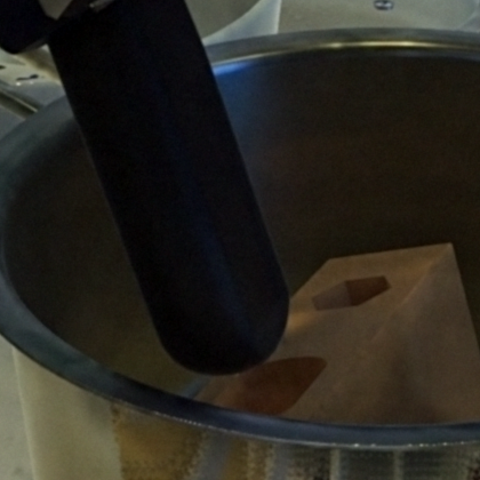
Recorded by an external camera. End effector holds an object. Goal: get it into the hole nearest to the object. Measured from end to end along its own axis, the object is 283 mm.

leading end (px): x=246, y=368
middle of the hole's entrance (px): x=264, y=389
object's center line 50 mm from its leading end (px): x=152, y=129
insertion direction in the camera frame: [0.22, 0.90, 0.37]
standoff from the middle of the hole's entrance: 8.1 mm
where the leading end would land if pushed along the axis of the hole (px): x=257, y=404
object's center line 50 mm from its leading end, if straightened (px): x=167, y=127
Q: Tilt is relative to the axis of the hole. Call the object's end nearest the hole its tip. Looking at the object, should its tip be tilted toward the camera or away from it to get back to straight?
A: away
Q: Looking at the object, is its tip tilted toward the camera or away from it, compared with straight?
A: toward
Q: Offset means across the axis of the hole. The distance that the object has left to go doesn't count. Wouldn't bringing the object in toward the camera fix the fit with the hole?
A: No
